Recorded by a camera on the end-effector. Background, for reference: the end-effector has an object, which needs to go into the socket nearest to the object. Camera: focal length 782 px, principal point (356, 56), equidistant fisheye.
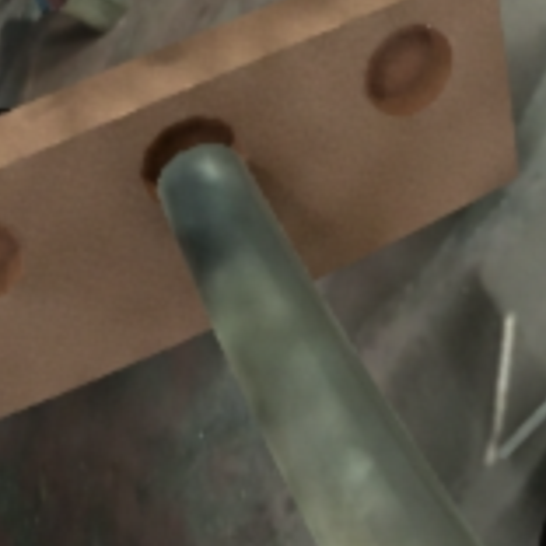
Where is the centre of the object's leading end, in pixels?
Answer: (200, 176)

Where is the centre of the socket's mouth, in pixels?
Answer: (194, 165)

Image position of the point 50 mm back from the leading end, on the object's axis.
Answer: (258, 304)

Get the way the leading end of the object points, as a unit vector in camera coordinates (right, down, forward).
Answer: [-0.43, -0.55, 0.72]

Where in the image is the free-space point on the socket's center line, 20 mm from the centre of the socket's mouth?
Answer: (213, 200)

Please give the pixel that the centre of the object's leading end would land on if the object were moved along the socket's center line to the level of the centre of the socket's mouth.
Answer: (194, 166)

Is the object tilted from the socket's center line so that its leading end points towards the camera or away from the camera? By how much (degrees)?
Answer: Towards, 11 degrees

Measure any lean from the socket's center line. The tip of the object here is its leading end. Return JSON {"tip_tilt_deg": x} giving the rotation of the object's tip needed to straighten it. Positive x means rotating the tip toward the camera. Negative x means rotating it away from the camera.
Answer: {"tip_tilt_deg": -11}
